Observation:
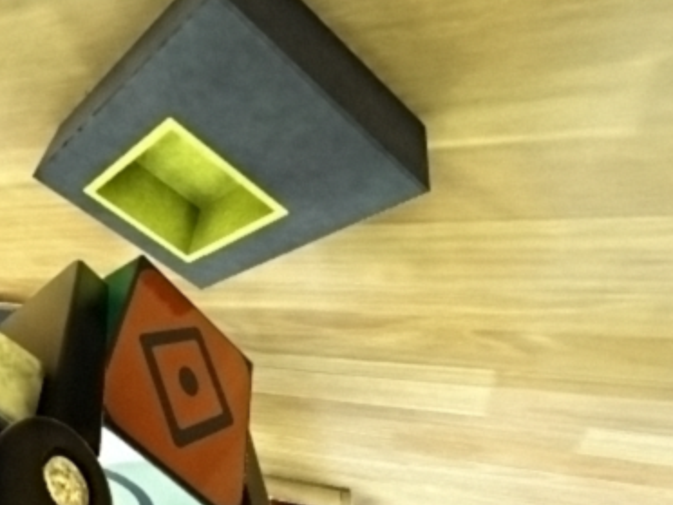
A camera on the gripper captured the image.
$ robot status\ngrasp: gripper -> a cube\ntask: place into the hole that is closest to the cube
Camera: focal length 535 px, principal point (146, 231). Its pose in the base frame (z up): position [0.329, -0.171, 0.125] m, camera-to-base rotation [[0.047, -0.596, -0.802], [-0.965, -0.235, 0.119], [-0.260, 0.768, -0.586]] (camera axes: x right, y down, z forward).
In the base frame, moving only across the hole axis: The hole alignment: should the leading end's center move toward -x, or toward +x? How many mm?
10.3 mm -x
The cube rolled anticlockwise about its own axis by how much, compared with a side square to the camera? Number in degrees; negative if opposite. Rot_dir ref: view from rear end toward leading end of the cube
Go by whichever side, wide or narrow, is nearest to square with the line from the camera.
-36
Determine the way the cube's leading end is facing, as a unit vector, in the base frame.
[-0.28, 0.03, -0.96]
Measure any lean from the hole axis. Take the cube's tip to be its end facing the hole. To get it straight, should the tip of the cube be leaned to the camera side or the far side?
Lean it 16° to the camera side.
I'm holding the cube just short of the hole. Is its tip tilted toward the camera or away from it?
Away from the camera.
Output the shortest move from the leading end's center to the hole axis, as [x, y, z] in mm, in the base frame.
[-10.3, 1.1, 0.0]
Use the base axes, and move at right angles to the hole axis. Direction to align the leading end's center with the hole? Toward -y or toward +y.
+y
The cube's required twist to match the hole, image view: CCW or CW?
CCW
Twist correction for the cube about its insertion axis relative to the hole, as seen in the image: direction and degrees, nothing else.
counterclockwise 6°
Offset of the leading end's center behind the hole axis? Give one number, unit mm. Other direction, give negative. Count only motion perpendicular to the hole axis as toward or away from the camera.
-10.4
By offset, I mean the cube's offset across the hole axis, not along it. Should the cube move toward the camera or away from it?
away
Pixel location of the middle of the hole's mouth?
(180, 201)
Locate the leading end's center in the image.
(139, 341)
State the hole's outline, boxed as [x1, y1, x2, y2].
[94, 128, 275, 256]
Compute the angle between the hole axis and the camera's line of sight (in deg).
50
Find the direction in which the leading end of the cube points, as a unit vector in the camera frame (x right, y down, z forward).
[0.21, -0.58, 0.79]
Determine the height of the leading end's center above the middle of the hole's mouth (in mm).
43.2
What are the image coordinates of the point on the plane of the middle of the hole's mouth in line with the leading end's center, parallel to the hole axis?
(189, 173)
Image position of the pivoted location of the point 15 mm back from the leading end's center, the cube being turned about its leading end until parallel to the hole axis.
(114, 422)
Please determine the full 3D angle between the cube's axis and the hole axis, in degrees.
16
